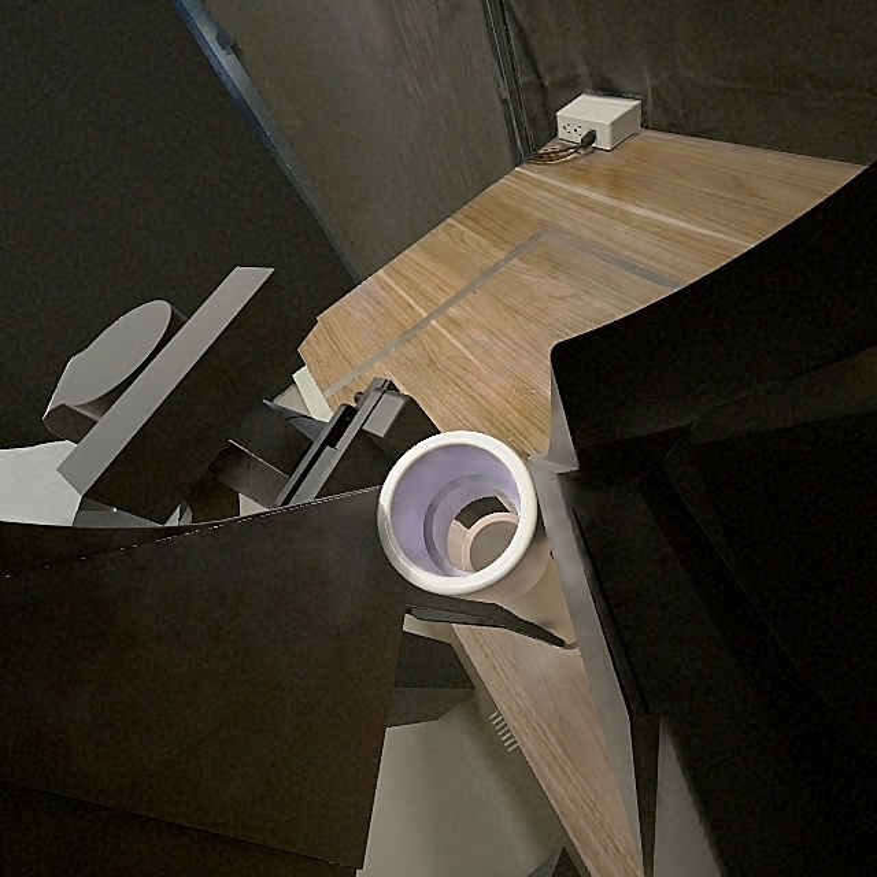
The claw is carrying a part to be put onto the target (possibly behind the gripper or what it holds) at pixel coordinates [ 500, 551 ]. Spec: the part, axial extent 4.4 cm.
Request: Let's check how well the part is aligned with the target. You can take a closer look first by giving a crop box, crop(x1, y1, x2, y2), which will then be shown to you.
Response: crop(320, 380, 570, 630)
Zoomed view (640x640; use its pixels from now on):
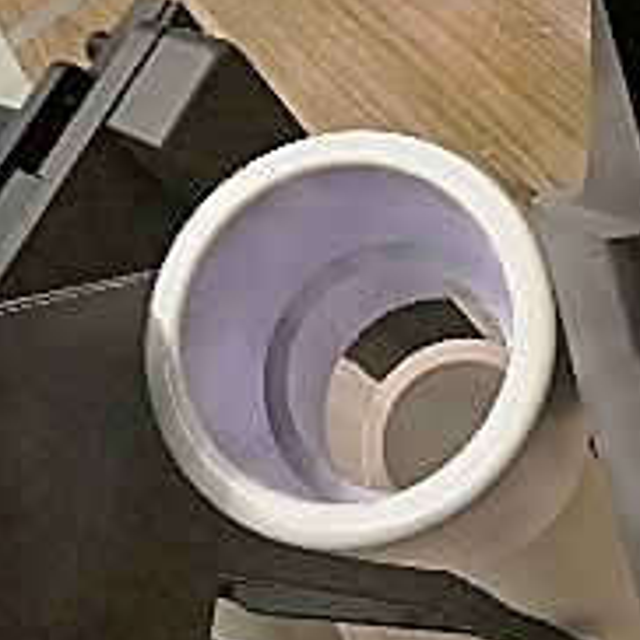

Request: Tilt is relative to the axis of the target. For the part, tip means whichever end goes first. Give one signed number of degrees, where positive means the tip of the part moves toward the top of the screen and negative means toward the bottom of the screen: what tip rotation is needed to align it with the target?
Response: -8

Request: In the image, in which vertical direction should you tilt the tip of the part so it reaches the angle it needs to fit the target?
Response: Down

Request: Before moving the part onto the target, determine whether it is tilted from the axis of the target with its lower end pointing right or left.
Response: left

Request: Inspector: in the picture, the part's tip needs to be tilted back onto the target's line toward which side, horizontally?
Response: Right
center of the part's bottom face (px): (439, 413)
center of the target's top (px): (462, 439)
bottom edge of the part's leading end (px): (455, 569)
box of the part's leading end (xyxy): [301, 274, 590, 570]
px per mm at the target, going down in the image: 8.0
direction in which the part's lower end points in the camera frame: [0.30, 0.39, 0.87]
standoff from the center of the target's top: 1.14 cm
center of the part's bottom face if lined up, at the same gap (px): (437, 412)
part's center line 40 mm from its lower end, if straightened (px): (315, 275)
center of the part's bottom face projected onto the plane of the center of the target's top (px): (464, 440)
